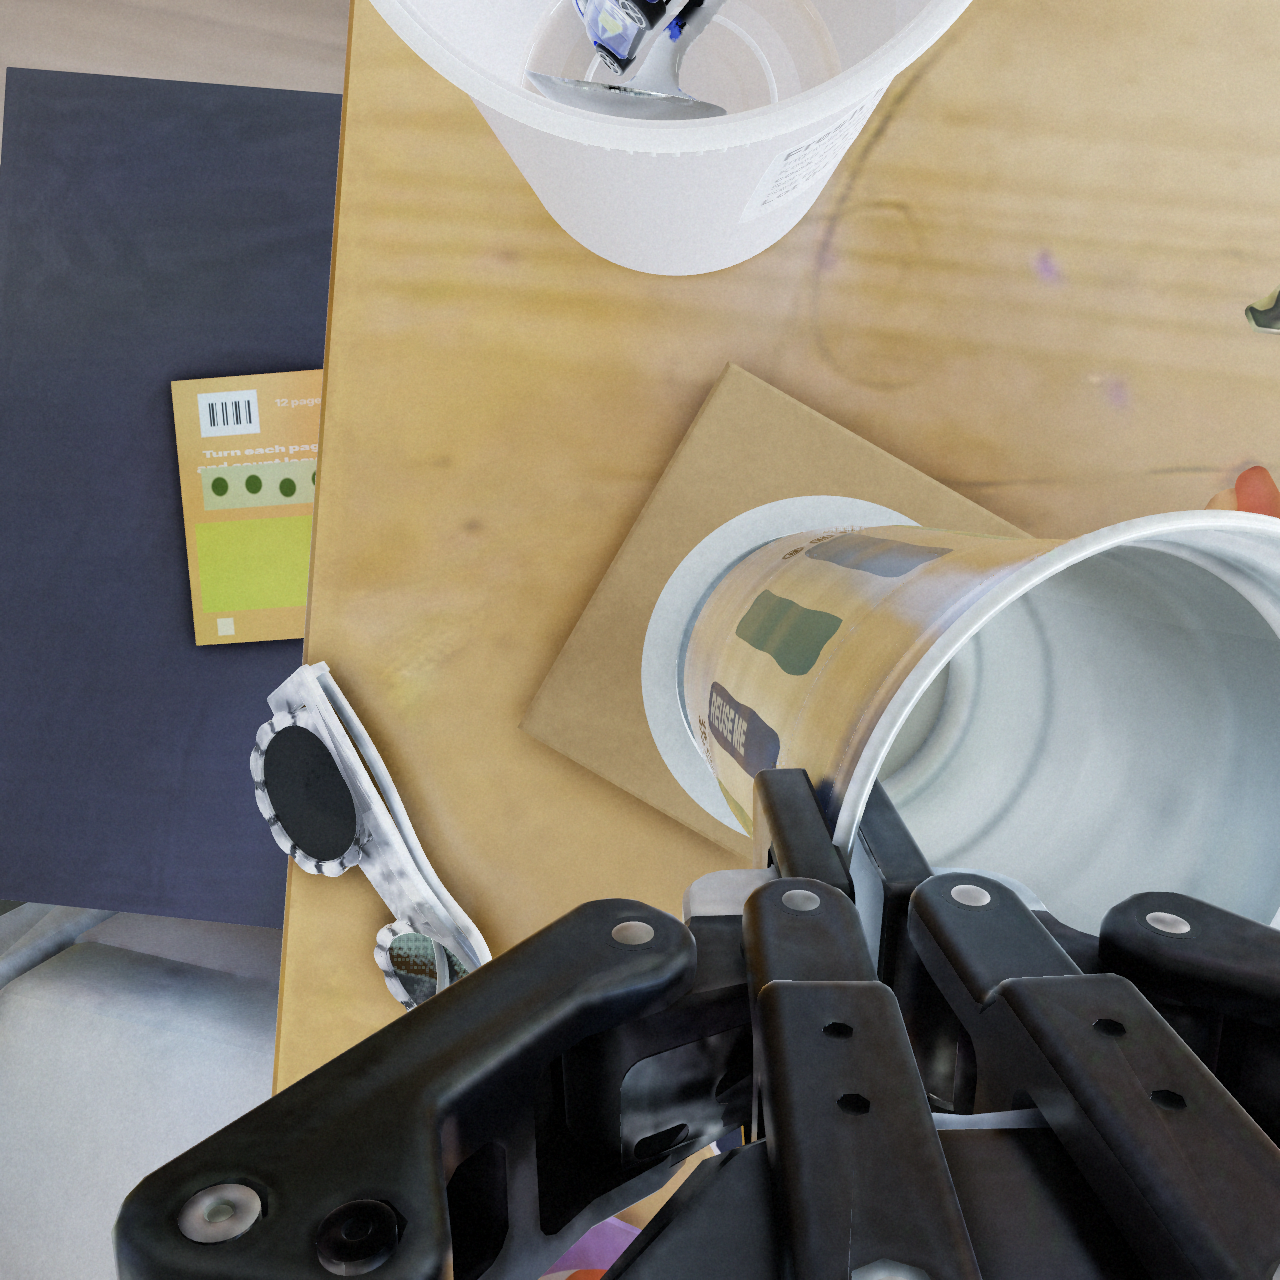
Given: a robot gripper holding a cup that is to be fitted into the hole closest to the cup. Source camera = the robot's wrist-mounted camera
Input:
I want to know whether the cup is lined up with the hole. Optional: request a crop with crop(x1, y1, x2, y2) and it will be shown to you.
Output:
crop(500, 320, 1280, 1100)
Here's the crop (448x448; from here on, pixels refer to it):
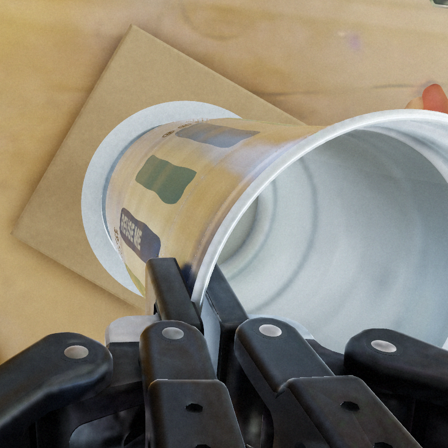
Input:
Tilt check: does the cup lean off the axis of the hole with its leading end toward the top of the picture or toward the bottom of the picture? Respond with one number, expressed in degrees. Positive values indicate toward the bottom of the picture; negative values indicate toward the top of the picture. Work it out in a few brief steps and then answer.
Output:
Leading end at [183, 201]
50 mm back along its center line: [240, 235]
If it were straight, that would be at [201, 213]
The difference has a component of 23.2 px toward the bottom of the picture
At about 3.05 px/mm, that's 23.2 / 3.05 = 7.6 mm
Its back end leans asin(7.6 / 50) = 9° that way, so its leading end points toward the top of the picture
Answer: -9
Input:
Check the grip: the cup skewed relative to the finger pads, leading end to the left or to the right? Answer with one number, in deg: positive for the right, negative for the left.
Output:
-11
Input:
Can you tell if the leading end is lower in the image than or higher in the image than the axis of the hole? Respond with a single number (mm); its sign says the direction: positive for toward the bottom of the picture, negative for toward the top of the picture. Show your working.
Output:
Leading end at [183, 201], hole at [183, 203]
Gap along the axis ≈ 23.1 mm
Pushed straight in, it lands at [178, 197]
Its miss has a component of 6.3 px toward the top of the picture
Scale that way ≈ 2.31 px/mm
Offset = 6.3 / 2.31 = 2.7 mm
Answer: -2.7
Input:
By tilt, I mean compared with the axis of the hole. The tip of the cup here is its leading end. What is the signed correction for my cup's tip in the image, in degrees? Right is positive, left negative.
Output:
15°
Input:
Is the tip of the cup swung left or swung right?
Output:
It's swung left.
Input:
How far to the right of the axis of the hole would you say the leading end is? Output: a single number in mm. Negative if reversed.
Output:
-2.4
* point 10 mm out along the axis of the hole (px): [186, 205]
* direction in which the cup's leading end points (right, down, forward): [-0.23, -0.20, 0.95]
